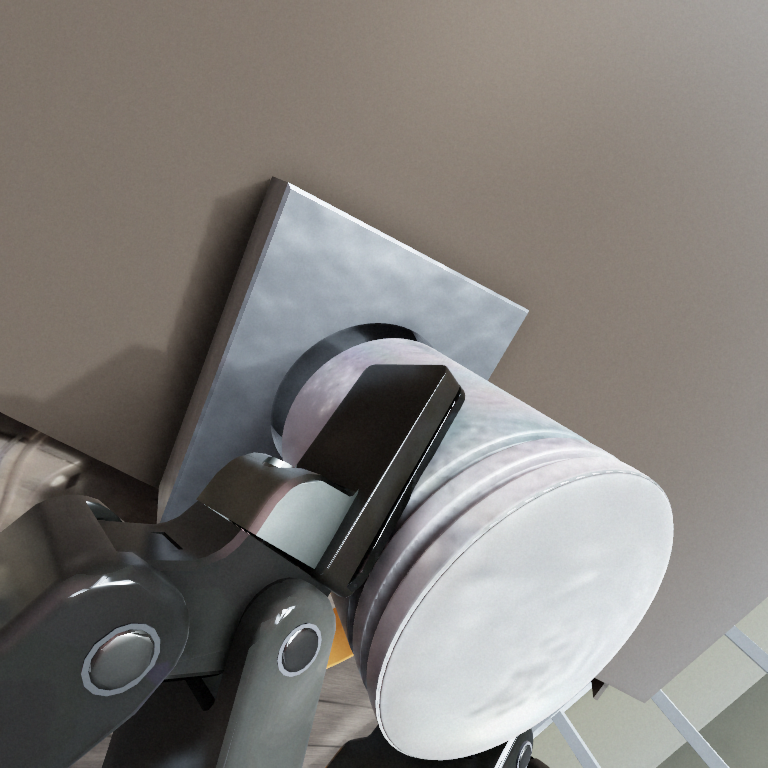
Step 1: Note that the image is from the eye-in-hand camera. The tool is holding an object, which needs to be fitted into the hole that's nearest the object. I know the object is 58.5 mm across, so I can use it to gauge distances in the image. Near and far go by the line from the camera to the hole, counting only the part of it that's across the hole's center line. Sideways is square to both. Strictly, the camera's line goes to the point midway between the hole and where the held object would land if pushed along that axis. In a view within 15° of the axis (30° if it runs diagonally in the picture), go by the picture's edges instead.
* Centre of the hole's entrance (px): (365, 410)
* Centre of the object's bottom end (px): (381, 433)
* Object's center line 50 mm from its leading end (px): (480, 551)
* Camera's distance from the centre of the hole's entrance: 13.6 cm
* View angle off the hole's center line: 39°
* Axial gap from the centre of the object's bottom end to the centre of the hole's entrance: 13.4 mm
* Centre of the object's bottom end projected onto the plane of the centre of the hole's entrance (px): (365, 410)
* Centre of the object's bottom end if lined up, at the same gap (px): (381, 434)

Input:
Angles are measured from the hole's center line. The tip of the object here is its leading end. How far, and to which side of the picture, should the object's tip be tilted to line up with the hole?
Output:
3° to the right

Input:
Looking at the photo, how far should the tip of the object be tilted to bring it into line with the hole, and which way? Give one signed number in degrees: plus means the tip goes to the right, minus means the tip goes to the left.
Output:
3°

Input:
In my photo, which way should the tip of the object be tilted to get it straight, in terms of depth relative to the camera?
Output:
Toward the camera

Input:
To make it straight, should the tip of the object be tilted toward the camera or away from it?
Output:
The tip should be tilted 5° toward the camera.
